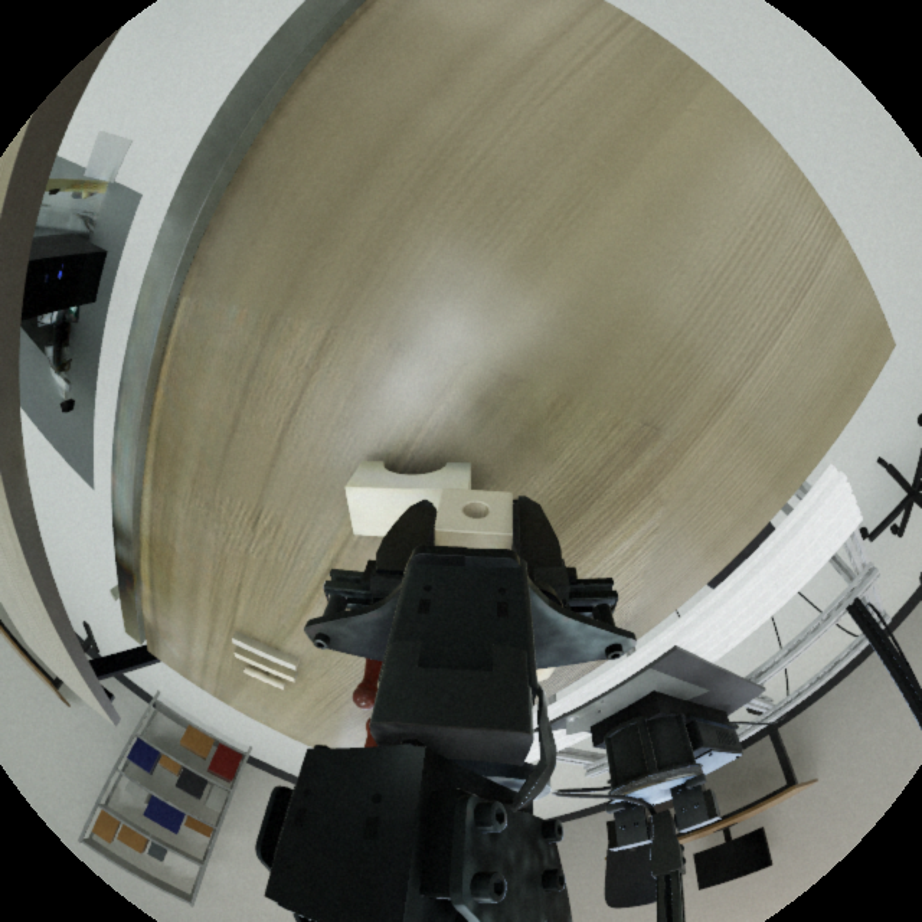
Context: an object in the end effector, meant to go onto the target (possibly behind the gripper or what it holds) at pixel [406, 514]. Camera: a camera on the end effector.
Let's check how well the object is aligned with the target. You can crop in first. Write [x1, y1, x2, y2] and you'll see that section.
[310, 280, 720, 690]
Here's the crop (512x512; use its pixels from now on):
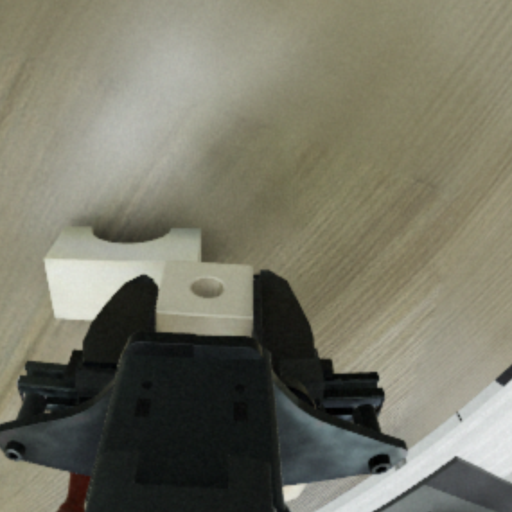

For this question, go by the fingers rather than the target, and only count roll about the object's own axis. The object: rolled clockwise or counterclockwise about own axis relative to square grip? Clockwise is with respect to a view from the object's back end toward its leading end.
clockwise

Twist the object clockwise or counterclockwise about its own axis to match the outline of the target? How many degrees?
counterclockwise, 3°

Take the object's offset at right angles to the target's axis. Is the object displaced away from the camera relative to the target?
No

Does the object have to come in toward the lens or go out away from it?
out
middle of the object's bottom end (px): (206, 294)
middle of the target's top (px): (121, 293)
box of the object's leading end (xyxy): [164, 258, 253, 326]
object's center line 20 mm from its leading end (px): (204, 331)
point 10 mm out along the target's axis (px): (116, 307)
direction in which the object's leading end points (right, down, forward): [0.07, -0.48, 0.87]
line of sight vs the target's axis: 36°
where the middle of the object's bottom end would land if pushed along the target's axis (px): (207, 277)
